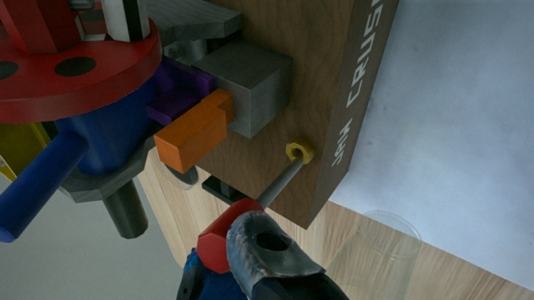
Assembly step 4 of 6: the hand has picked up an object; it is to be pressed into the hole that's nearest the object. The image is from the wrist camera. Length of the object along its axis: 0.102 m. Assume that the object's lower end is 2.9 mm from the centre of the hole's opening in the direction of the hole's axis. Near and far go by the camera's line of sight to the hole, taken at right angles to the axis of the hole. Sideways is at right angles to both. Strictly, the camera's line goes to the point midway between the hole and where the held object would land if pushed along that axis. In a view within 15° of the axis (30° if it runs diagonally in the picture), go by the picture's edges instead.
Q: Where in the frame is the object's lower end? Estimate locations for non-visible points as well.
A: [301, 159]
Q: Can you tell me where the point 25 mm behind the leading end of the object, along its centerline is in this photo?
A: [288, 173]
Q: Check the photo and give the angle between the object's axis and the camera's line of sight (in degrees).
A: 24.1 deg
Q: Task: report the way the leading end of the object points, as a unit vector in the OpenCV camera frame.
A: [0.37, -0.28, 0.89]
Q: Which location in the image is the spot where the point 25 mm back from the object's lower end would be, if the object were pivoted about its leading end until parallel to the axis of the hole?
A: [278, 185]
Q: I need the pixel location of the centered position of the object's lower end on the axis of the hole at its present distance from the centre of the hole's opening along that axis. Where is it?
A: [294, 157]
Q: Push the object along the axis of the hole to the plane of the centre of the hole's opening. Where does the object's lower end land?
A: [303, 156]
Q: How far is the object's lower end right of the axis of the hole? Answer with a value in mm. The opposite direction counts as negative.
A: 4
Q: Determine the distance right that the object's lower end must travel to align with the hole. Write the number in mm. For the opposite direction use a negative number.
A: -4
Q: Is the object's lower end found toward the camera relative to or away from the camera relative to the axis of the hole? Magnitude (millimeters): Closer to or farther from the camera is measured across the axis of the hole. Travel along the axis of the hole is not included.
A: Toward, 3 mm
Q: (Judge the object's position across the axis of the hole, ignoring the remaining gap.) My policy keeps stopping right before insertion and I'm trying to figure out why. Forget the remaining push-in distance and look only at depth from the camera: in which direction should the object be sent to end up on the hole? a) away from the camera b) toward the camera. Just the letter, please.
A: a
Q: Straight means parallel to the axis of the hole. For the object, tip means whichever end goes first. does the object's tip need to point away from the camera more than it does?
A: no
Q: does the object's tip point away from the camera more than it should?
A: yes
